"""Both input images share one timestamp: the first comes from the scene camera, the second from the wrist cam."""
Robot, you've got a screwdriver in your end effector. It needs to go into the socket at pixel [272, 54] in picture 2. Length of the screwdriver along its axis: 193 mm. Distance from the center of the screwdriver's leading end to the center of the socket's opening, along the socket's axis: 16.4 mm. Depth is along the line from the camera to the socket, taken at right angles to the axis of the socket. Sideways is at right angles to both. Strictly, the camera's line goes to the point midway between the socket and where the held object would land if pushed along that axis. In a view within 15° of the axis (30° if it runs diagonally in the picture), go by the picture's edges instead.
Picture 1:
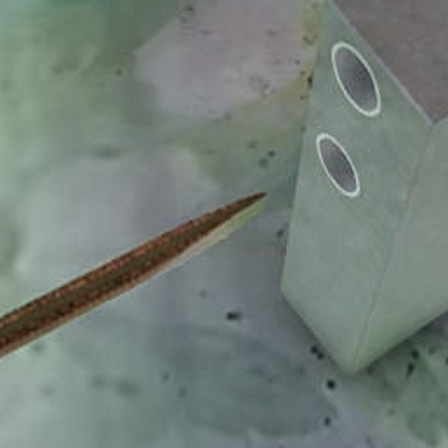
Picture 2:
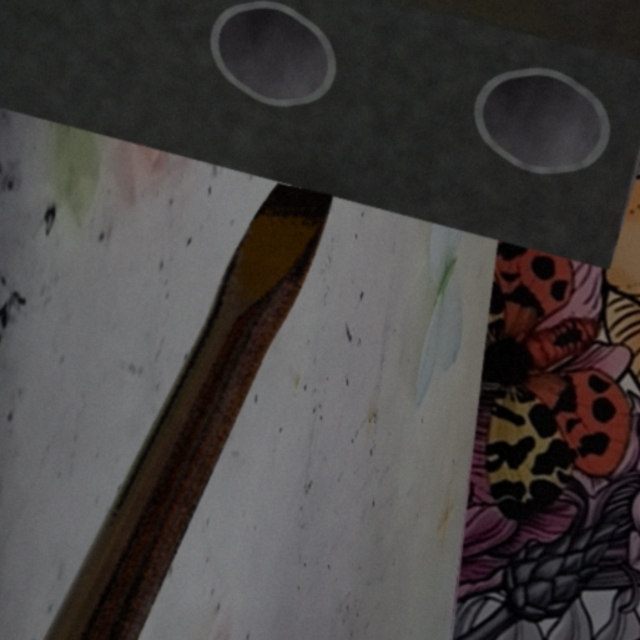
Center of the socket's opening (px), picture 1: (337, 165)
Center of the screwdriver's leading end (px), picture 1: (263, 201)
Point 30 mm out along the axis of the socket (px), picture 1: (180, 262)
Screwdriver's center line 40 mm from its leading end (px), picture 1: (18, 328)
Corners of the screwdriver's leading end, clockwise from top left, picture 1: (263, 189), (267, 195), (263, 212), (259, 206)
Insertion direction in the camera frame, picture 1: [0.78, -0.53, 0.33]
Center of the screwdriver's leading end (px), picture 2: (304, 192)
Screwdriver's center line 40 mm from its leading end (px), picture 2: (145, 525)
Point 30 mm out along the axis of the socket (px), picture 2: (144, 241)
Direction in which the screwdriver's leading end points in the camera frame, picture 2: [0.23, -0.54, 0.81]
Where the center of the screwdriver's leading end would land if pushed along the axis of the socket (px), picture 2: (361, 94)
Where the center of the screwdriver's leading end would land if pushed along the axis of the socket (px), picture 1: (351, 147)
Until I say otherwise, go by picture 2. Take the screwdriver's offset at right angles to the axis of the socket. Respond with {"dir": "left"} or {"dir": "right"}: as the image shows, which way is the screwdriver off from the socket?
{"dir": "right"}
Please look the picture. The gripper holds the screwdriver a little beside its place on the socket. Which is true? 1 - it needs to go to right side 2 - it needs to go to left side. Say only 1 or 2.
2
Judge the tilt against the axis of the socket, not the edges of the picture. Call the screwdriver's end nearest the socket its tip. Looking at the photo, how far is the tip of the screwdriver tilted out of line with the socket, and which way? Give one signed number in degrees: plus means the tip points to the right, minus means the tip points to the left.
-2°
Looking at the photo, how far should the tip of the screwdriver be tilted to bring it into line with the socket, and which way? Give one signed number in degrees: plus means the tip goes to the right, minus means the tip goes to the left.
2°
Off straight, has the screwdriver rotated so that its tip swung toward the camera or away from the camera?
Away from the camera
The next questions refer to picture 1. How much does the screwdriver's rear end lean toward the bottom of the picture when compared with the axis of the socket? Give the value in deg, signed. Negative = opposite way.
-4
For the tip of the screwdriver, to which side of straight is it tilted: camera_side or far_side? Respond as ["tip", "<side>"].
["tip", "far_side"]
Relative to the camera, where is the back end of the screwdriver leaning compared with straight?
Toward the camera
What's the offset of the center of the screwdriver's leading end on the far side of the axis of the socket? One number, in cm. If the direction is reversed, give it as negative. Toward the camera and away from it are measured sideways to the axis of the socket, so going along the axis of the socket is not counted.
-0.9
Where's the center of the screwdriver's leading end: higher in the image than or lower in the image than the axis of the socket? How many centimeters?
Higher, 0.1 cm
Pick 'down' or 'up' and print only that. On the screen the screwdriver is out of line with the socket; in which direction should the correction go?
down
